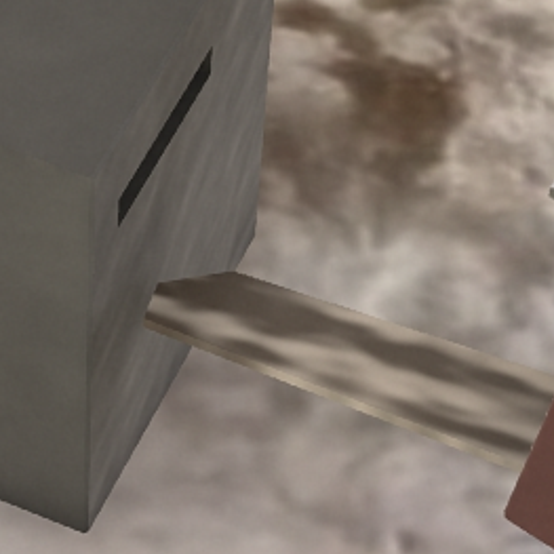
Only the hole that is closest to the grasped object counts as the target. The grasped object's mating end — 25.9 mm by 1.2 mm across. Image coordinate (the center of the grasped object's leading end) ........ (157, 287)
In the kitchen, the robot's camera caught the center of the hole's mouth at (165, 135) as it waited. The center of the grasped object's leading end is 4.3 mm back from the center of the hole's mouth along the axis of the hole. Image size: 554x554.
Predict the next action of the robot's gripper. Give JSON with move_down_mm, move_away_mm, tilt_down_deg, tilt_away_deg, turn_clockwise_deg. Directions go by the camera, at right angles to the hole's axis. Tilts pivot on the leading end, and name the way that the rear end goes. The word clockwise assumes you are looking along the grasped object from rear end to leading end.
{"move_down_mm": -19.6, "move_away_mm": -7.1, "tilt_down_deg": 1, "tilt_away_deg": 12, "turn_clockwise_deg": -28}
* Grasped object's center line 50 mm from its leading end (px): (488, 404)
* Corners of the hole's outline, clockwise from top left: (212, 44), (210, 74), (117, 228), (118, 199)
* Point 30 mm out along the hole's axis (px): (374, 209)
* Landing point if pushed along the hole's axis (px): (128, 276)
